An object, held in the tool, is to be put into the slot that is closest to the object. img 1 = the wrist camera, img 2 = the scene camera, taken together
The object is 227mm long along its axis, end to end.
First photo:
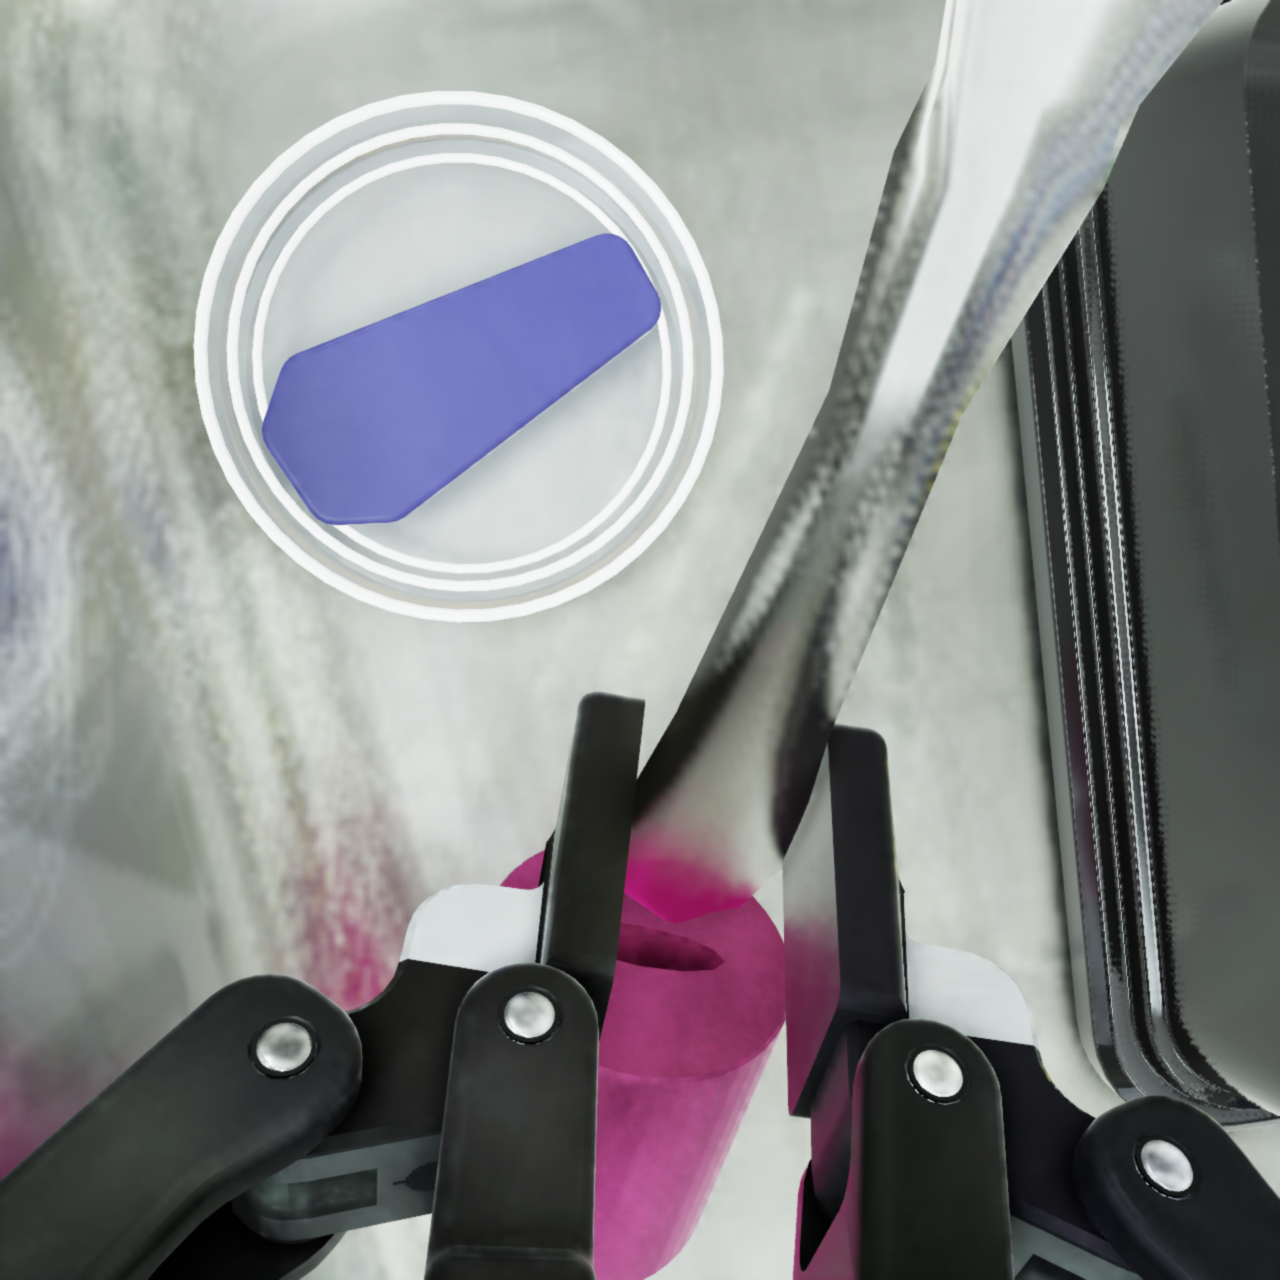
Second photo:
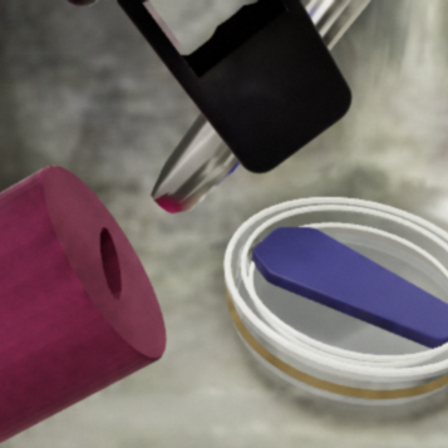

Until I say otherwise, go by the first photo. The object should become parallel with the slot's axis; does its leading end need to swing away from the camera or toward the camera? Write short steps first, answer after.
If it were straight, the object would be seen about 46° from end-on
It's seen about 25° from end-on
Its back end leans 46 - 25 = 21° toward the camera, so its leading end points away from the camera
Final answer: Toward
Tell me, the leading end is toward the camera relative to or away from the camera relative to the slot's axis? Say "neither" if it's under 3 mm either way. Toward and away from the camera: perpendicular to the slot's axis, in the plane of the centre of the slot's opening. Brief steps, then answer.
The first photo: leading end at (674, 901), slot at (641, 945)
The second photo: leading end at (162, 202), slot at (110, 261)
Let g be the gap along the axis, d the offset away from the first photo's camera, and s the offset to the right in the first photo
s ≈ 2.4 mm
In the first photo it looks 6.7 mm out along the axis: 0.69 g + 0.72 d - 0.01 s = 6.7
In the second photo it looks -5.1 mm across the axis (down is positive): 0.93 d + 0.37 s = -5.1
Solving: g = 16.5 mm, d = -6.4 mm
Final answer: Toward
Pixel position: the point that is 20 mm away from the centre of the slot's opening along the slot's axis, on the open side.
(673, 844)
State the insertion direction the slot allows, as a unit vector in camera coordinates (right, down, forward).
[-0.22, 0.81, 0.54]
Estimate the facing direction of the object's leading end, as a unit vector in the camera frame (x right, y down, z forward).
[-0.16, 0.56, 0.81]
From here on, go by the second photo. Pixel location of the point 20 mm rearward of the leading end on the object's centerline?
(229, 126)
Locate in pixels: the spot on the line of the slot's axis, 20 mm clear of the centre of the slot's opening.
(194, 215)
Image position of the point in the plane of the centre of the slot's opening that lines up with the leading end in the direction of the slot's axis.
(91, 242)
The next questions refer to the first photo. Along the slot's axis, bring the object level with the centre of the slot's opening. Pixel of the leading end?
(647, 983)
